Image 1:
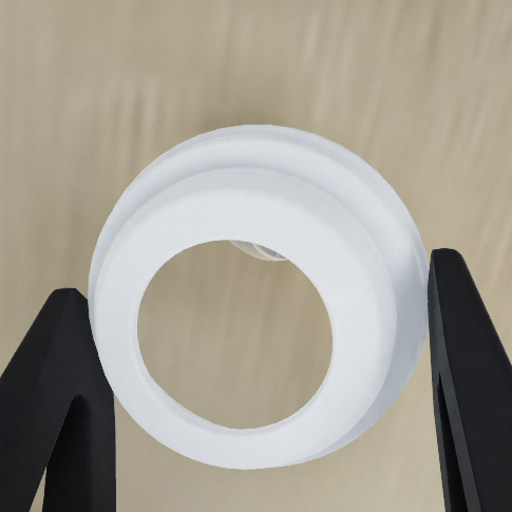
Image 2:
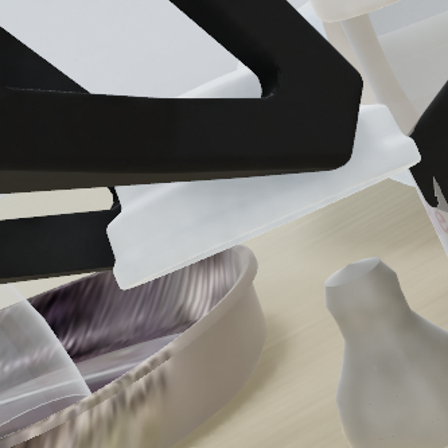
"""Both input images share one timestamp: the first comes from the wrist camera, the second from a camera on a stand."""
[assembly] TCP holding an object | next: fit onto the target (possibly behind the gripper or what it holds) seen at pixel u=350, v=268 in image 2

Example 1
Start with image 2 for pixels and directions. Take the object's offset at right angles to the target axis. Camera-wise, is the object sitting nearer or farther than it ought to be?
farther
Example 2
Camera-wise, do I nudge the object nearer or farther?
nearer
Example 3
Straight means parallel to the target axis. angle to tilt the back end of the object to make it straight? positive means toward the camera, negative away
+13°
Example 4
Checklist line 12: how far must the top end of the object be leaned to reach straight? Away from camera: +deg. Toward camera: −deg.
-13°
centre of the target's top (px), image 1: (284,232)
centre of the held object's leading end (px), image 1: (259,297)
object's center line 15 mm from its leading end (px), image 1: (242,323)
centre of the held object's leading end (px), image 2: (270,227)
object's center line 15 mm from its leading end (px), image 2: (232,141)
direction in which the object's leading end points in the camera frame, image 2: [0.40, 0.92, -0.01]
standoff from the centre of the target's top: 11 mm
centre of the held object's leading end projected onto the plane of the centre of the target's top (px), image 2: (300,289)
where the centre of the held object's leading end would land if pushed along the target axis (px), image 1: (256,273)
